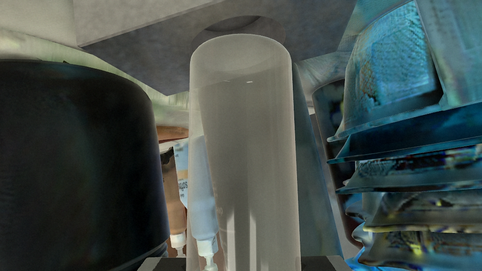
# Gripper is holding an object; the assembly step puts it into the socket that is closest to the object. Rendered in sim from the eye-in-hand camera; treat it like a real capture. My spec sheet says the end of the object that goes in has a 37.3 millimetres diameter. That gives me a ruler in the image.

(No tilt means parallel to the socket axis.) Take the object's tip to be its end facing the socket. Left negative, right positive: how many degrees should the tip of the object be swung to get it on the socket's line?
-10°
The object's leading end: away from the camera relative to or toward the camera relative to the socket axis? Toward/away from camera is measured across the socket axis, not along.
Toward
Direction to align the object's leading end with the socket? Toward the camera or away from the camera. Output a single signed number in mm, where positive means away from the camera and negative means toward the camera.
6
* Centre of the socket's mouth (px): [237, 48]
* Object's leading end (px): [240, 57]
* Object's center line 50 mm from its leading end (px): [242, 192]
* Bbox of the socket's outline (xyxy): [188, 15, 285, 70]
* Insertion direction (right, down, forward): [-0.19, -0.97, 0.16]
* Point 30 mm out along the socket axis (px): [251, 118]
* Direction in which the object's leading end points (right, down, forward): [-0.02, -0.99, 0.15]
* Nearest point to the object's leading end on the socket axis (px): [240, 64]
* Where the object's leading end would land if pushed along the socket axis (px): [237, 40]
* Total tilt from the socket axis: 10 deg
